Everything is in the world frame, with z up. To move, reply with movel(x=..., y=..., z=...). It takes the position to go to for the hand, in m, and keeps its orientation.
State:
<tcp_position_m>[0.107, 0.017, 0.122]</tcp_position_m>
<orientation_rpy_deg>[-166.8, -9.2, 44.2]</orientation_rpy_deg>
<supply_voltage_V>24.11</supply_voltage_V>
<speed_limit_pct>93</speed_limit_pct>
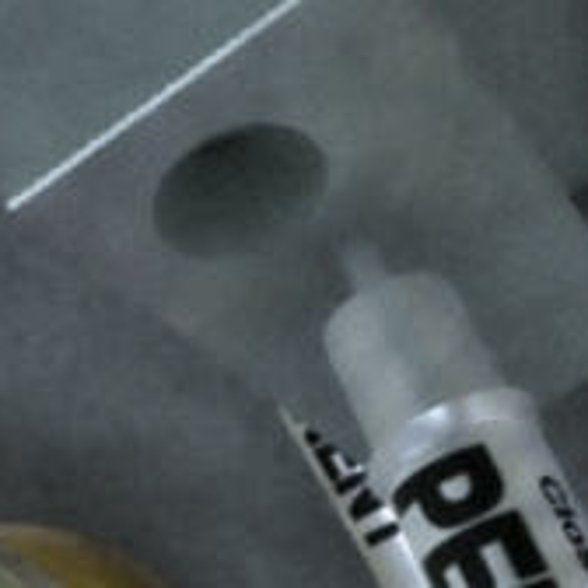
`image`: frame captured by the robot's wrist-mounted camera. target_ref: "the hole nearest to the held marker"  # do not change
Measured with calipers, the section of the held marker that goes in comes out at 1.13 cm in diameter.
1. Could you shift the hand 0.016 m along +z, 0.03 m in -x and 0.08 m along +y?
movel(x=0.077, y=0.097, z=0.138)
